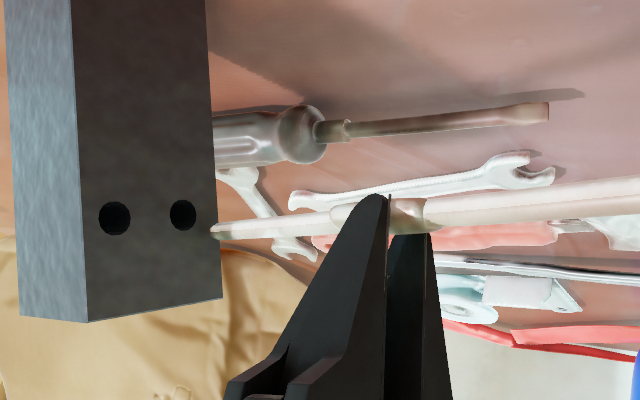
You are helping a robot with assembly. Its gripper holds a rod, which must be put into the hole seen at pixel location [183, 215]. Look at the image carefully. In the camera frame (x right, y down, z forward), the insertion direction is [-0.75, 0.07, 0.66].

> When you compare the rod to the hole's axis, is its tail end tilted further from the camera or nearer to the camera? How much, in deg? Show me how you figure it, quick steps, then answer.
If it were straight, the rod would be seen about 39° from end-on
It's seen about 26° from end-on
Its tail end leans 39 - 26 = 13° nearer to the camera, so its leading end points further from the camera
Final answer: nearer, 13°

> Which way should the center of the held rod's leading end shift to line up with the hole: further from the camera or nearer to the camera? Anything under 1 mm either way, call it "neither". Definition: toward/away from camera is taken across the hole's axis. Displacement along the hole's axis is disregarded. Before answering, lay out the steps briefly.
Leading end at (213, 232), hole at (183, 215)
Gap along the axis ≈ 1.0 mm
Pushed straight in, it lands at (210, 232)
Its miss has a component of 26.4 px further from the camera
Scale that way ≈ 3.17 px/mm
Offset = 26.4 / 3.17 = 8.3 mm
Final answer: nearer

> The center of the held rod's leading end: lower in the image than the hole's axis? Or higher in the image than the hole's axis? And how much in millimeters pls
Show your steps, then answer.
Leading end at (213, 232), hole at (183, 215)
Gap along the axis ≈ 1.0 mm
Pushed straight in, it lands at (210, 232)
Its miss has a component of 19.1 px toward the bottom of the picture
Scale that way ≈ 3.91 px/mm
Offset = 19.1 / 3.91 = 4.9 mm
Final answer: lower, 4.9 mm

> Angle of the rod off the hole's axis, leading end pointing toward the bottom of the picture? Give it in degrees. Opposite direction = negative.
+1

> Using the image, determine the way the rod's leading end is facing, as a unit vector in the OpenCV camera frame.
[-0.58, 0.08, 0.81]

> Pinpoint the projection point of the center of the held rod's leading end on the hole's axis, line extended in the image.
(185, 214)
